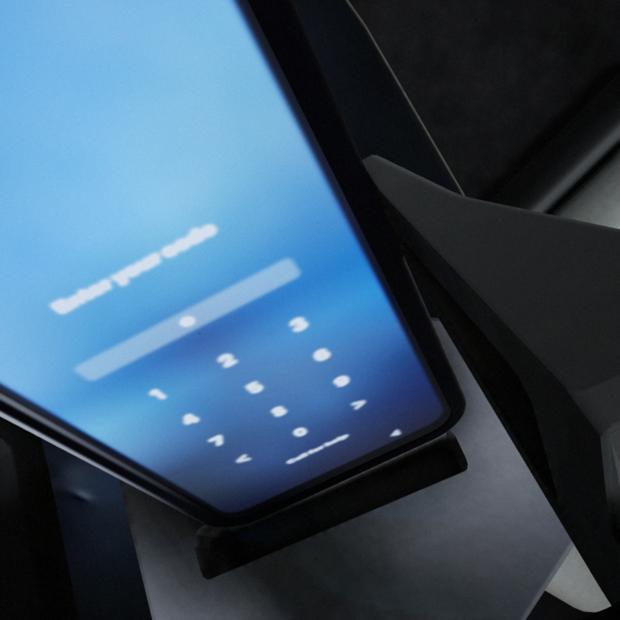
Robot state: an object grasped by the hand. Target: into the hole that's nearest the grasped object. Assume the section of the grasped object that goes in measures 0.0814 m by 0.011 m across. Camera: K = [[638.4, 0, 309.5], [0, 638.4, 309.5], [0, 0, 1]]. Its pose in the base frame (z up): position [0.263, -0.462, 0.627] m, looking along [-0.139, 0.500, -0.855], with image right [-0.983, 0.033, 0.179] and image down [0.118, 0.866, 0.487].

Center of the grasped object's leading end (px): (341, 466)
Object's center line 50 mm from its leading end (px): (270, 394)
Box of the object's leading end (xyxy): [239, 403, 452, 527]
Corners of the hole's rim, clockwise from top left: (189, 531), (448, 421), (470, 468), (203, 581)
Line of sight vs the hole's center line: 11 degrees
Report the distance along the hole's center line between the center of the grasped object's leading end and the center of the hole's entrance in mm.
Can't tell exactly from nearly end-on: probably 0 to 16 mm. A side view would help.
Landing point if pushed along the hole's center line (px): (344, 468)
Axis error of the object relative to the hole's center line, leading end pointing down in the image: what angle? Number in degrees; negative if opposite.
11
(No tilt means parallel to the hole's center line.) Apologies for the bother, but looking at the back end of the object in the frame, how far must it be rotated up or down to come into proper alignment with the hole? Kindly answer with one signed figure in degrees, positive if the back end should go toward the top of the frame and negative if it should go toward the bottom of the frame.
-11°
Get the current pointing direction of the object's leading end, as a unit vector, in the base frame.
[-0.41, 0.85, -0.34]
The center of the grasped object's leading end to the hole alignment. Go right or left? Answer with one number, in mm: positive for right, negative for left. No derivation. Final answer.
-5.5
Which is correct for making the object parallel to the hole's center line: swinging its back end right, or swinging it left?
Right
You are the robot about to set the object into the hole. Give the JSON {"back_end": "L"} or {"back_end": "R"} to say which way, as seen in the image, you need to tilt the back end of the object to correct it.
{"back_end": "R"}
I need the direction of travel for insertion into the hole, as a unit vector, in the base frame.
[-0.28, 0.78, -0.56]
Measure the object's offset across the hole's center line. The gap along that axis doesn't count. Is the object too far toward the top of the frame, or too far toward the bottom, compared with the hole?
Too far toward the top
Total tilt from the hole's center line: 15 degrees
